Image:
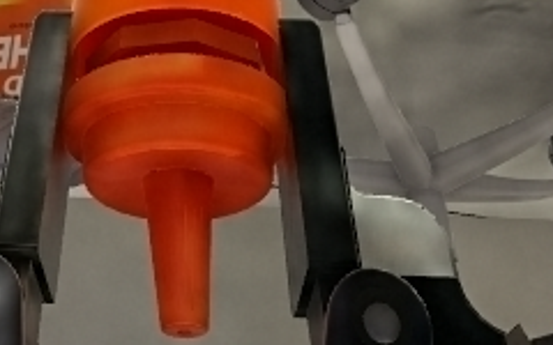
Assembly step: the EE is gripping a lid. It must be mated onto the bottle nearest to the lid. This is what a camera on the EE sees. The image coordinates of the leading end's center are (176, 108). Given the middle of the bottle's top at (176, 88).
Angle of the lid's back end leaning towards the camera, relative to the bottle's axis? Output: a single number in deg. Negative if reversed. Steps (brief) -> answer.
If it were straight, the lid would be seen about 64° from end-on
It's seen about 65° from end-on
Its back end leans 65 - 64 = 1° away from the camera, so its leading end points towards the camera
Final answer: -1
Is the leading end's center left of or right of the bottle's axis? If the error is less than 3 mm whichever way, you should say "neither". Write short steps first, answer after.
Leading end at (176, 108), bottle at (176, 88)
Gap along the axis ≈ 3.1 mm
Pushed straight on, it lands at (176, 89)
Its miss has a component of 0.7 px left
Scale that way ≈ 6.28 px/mm
Offset = 0.7 / 6.28 = 0.1 mm
Final answer: neither
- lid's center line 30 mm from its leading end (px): (177, 329)
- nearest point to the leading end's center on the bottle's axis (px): (176, 107)
